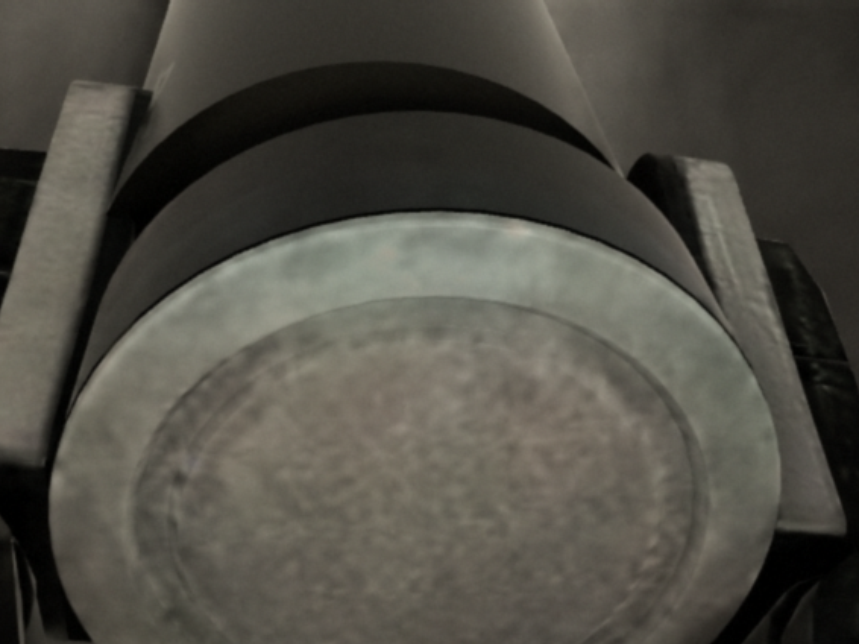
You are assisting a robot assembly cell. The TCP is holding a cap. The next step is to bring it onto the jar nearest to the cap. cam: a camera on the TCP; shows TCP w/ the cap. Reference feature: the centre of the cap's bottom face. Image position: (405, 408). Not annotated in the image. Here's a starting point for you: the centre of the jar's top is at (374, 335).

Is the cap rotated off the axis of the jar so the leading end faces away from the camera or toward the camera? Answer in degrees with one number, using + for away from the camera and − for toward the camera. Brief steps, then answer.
If it were straight, the cap would be seen about 39° from end-on
It's seen about 37° from end-on
Its rear end leans 39 - 37 = 2° toward the camera, so its leading end points away from the camera
=> 2
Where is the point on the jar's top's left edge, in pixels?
(87, 357)
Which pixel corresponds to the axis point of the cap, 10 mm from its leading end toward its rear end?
(416, 512)
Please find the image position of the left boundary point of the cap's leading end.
(92, 433)
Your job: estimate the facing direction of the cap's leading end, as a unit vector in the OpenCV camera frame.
[-0.05, -0.57, 0.82]
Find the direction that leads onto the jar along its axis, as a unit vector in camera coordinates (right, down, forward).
[-0.05, -0.59, 0.80]
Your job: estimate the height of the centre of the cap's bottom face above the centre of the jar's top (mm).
8.7 mm
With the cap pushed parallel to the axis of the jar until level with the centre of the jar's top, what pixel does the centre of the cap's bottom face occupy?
(398, 331)
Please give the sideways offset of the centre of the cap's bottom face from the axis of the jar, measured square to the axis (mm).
1.7 mm
